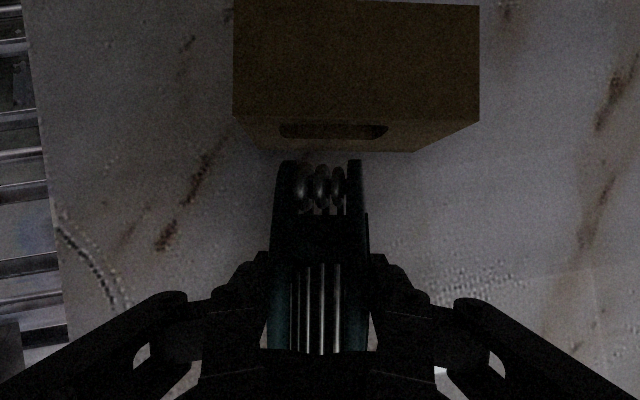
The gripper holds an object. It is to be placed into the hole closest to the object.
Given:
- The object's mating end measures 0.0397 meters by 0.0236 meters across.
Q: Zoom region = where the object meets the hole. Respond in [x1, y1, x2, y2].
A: [180, 20, 560, 400]
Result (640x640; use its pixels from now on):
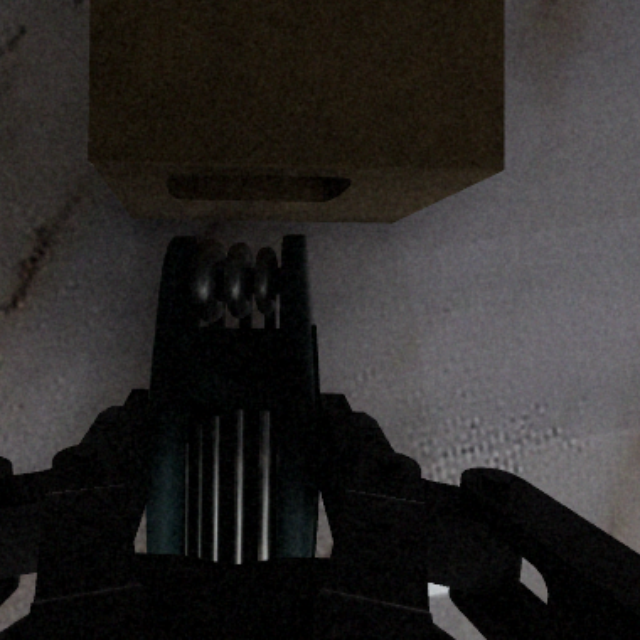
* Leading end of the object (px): (238, 236)
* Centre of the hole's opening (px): (256, 189)
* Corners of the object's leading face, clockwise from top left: (167, 233), (304, 231), (308, 238), (181, 239)
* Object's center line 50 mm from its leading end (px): (235, 432)
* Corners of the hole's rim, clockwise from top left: (162, 173), (360, 177), (331, 202), (169, 199)
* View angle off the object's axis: 81.6 deg
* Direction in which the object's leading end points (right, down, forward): [0.02, -1.00, 0.03]
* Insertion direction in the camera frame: [0.01, -1.00, 0.02]
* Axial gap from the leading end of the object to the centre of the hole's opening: 11.9 mm
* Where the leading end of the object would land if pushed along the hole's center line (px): (239, 189)
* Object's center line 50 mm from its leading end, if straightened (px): (237, 431)
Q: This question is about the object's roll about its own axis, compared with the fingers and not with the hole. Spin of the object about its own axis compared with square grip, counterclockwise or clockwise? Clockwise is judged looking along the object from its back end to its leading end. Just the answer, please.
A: Counterclockwise
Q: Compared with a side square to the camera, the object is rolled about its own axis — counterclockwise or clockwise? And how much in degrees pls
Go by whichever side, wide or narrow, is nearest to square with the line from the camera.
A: Counterclockwise, 12.1 deg
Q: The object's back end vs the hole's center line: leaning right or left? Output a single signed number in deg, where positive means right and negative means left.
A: -0.6
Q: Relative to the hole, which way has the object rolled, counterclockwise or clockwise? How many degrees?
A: Counterclockwise, 15.5 deg
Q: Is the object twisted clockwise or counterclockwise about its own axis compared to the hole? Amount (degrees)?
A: Counterclockwise, 15.5 deg
